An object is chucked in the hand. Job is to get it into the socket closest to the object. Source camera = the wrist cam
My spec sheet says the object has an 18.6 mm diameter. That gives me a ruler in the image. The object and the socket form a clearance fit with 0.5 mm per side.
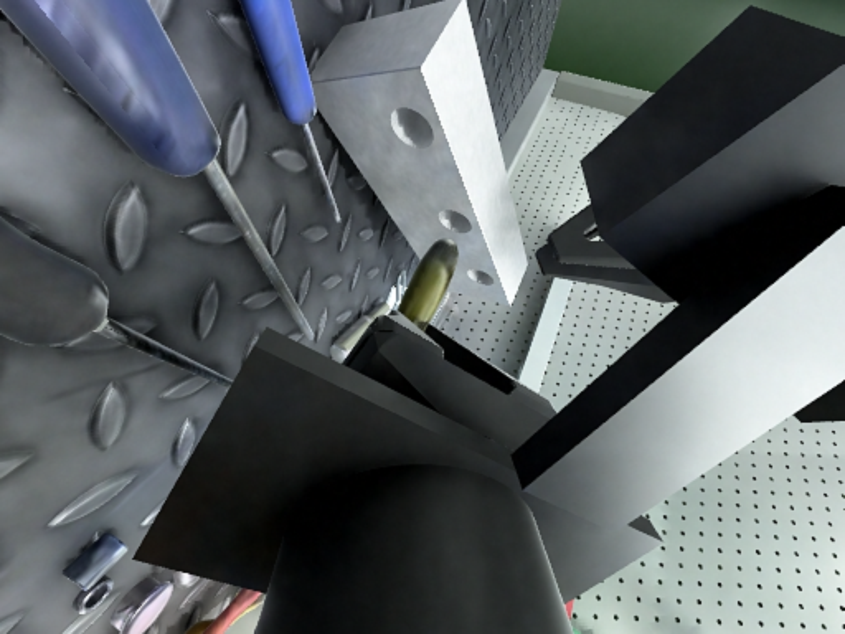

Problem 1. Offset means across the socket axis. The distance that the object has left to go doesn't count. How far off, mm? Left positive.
-2.0 mm
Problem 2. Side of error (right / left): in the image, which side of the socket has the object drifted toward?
Right
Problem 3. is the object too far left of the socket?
no
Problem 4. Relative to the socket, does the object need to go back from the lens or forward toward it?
Back from the lens, 6.0 mm.
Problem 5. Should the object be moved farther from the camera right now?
Yes
